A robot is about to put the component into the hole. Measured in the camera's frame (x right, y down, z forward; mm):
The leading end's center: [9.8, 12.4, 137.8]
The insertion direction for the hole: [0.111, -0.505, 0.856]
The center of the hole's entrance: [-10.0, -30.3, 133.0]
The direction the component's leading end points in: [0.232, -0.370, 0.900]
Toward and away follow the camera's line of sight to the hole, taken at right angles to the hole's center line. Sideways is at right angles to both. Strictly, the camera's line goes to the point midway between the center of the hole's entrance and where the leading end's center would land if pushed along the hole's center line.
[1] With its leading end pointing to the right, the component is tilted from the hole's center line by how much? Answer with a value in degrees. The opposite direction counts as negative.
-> 8.7
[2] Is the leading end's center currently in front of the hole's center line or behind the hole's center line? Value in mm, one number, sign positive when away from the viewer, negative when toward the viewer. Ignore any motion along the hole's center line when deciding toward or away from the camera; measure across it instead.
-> 34
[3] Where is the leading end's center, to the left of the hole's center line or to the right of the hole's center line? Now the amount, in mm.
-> right, 30 mm
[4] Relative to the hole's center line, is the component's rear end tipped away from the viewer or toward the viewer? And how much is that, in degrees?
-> toward, 6.3°
